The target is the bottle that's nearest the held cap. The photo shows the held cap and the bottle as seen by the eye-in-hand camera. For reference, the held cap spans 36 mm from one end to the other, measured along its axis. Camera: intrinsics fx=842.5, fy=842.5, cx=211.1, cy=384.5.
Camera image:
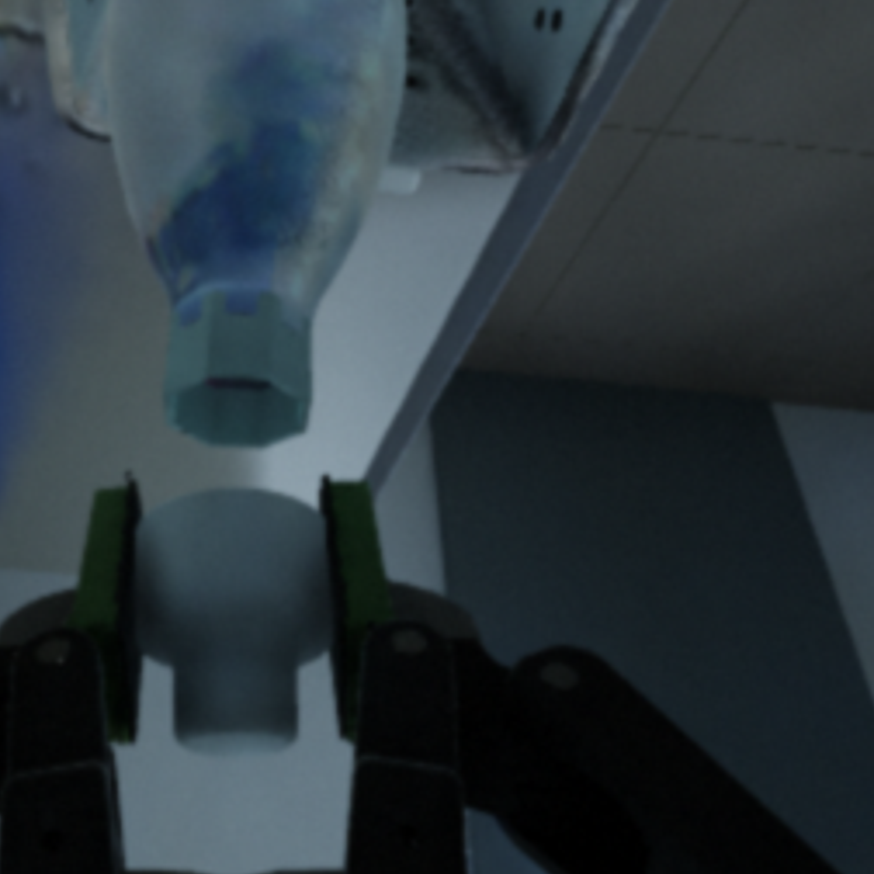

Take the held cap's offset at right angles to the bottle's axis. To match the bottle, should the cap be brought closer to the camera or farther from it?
Closer

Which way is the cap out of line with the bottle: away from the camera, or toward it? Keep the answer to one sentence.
It is out of line away from the camera.

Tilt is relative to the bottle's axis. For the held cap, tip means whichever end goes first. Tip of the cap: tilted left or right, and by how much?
Left by 3°

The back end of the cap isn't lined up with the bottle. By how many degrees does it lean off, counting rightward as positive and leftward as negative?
+3°

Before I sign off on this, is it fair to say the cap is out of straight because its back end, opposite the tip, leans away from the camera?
No

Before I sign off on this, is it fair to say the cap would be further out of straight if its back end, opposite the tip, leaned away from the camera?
No

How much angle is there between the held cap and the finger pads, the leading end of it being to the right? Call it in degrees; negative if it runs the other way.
0

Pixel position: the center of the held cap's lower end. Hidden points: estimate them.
(232,531)

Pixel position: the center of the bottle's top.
(236,413)

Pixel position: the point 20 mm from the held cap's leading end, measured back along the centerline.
(234,642)

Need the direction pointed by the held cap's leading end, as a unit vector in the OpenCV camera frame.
[0.00, -0.81, 0.59]

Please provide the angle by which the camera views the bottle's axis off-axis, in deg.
59 deg

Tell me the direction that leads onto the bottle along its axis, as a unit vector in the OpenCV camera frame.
[0.06, -0.84, 0.54]

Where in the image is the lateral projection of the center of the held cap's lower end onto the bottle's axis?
(230,524)

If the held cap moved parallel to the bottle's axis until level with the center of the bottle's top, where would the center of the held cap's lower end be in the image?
(238,422)
